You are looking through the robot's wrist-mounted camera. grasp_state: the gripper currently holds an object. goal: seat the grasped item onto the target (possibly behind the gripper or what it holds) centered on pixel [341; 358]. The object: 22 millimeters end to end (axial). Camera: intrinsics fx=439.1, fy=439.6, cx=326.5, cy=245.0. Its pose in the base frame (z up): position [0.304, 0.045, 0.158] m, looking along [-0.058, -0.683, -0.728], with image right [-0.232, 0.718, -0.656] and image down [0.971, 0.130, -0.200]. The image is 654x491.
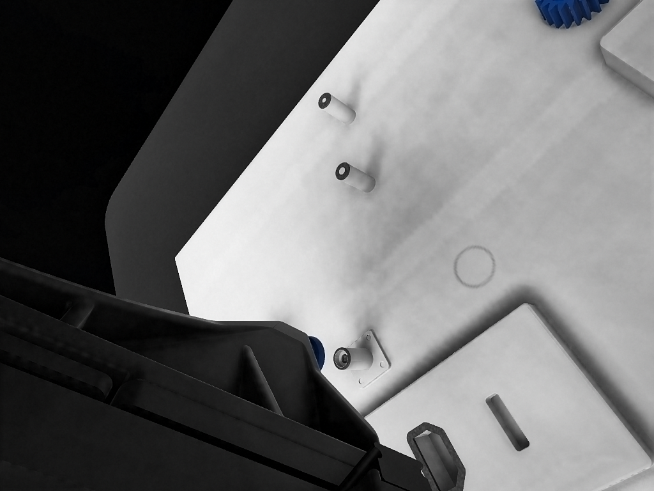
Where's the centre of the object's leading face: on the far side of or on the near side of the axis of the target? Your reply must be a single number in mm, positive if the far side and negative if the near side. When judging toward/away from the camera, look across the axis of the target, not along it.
4.6
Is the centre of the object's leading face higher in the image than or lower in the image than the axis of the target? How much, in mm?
higher, 0.5 mm
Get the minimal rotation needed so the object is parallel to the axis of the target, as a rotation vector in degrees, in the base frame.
[0, 1, 0]
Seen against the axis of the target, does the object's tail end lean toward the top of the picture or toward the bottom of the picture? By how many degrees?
up, 1°
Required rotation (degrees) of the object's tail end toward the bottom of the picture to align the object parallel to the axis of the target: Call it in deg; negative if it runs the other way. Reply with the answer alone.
1
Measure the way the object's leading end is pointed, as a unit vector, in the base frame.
[0.01, 0.01, -1.00]
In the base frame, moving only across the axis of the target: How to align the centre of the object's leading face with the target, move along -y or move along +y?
+y
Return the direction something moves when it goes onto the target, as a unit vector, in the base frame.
[0.00, 0.00, -1.00]
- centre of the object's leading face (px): (311, 356)
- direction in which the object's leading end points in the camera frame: [0.66, 0.21, 0.72]
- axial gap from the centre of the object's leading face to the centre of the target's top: 11.9 mm
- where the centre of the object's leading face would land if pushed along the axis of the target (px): (332, 357)
